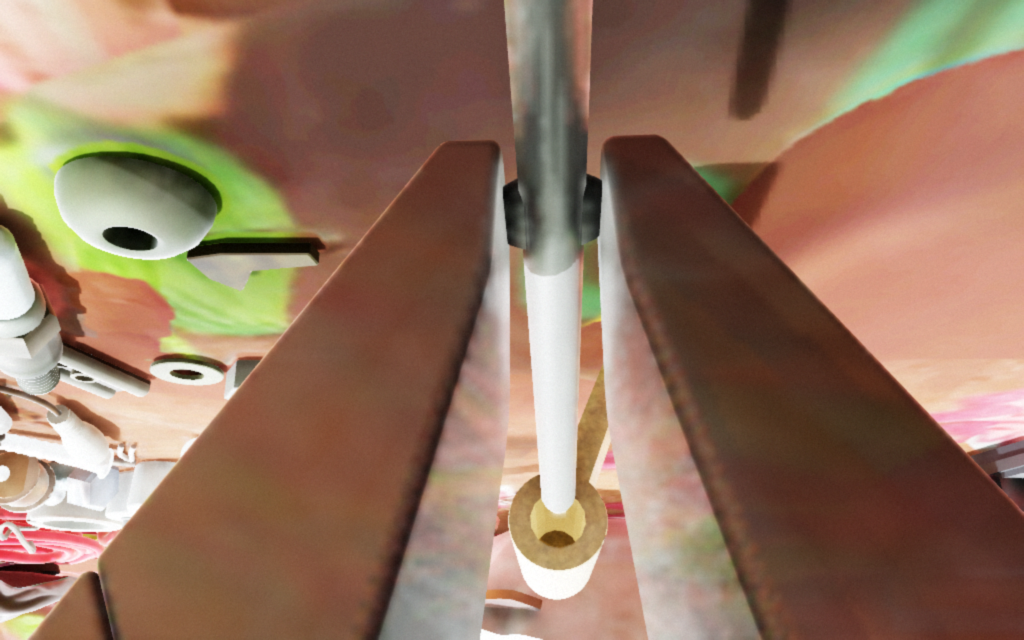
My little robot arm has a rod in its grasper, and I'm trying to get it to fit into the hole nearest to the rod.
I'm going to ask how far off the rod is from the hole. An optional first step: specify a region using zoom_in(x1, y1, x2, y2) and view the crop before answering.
zoom_in(500, 440, 690, 630)
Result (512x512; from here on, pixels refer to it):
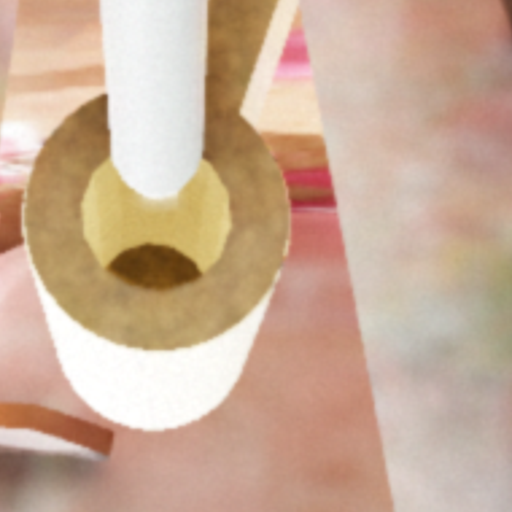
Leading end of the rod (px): [157, 172]
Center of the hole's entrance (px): [156, 214]
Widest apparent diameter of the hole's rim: 151 px
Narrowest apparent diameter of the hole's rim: 145 px
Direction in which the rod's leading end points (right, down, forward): [0.05, 0.49, 0.87]
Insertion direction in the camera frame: [0.04, 0.38, 0.92]
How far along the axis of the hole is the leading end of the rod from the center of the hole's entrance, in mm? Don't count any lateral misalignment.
Unclear from nearly end-on: about 5 to 19 mm. A side view would help.
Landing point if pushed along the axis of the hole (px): [155, 213]
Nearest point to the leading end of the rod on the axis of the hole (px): [157, 173]
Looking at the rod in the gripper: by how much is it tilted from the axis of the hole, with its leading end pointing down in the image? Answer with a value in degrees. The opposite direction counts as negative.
7
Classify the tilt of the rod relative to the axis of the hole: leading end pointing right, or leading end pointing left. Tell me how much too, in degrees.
1° right
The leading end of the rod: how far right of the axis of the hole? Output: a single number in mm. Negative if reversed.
0.0
